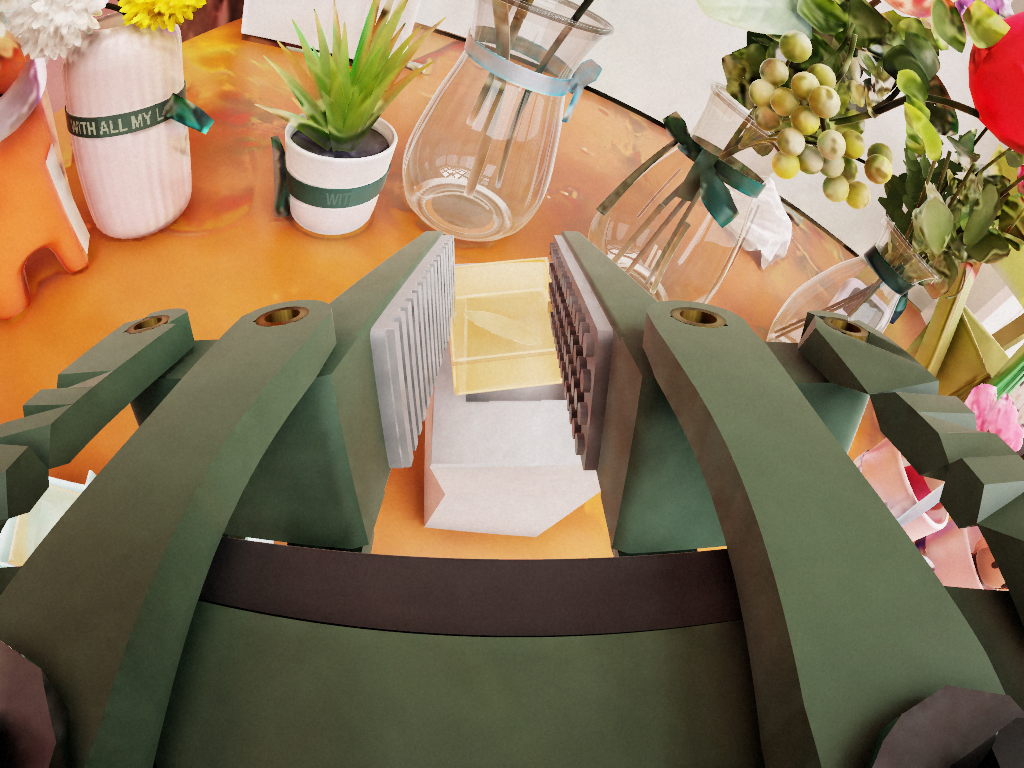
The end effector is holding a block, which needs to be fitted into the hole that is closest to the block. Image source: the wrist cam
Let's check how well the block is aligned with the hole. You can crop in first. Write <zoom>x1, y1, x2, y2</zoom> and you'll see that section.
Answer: <zoom>370, 180, 610, 420</zoom>
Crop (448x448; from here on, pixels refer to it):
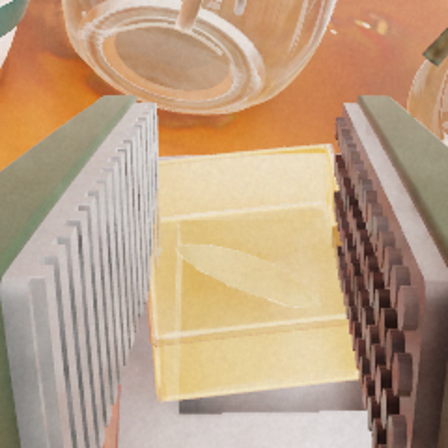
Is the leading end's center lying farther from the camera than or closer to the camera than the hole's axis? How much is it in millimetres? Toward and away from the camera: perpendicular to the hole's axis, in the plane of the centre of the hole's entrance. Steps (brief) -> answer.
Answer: Leading end at (249, 296), hole at (279, 309)
Gap along the axis ≈ 1.3 mm
Pushed straight in, it lands at (249, 300)
Its miss has a component of 8.4 px farther from the camera
Scale that way ≈ 5.81 px/mm
Offset = 8.4 / 5.81 = 1.4 mm
=> 1.4 mm farther
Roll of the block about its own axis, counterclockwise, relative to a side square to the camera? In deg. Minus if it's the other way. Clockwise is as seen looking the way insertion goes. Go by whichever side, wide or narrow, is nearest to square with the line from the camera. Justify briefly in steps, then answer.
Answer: Across its leading end, its midline runs from (149, 307) to (348, 285)
Square to the camera, that would run from (149, 298) to (349, 294)
So it's rolled about 6° counterclockwise
=> 6
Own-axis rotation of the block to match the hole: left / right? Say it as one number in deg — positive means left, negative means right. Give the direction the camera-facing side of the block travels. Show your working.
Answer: Across its leading end, its midline runs from (149, 307) to (348, 285)
Matched to the hole, that would run from (149, 298) to (349, 294)
So it's rolled about 6° right
=> 6
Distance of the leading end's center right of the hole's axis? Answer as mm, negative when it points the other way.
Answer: -4.5
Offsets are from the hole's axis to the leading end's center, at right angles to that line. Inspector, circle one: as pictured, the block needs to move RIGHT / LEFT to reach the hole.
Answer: Right
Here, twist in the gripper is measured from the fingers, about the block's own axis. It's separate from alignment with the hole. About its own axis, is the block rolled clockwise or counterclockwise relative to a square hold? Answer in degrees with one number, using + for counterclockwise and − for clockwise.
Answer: 8
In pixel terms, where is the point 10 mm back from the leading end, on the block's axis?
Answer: (248, 257)
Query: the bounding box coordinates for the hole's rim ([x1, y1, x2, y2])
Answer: [172, 218, 393, 414]
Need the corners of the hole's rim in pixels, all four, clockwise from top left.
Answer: (178, 220), (374, 218), (393, 409), (172, 414)
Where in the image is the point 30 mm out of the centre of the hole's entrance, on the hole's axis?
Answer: (285, 181)
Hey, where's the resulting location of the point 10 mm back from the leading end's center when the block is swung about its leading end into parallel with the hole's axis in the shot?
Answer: (248, 258)
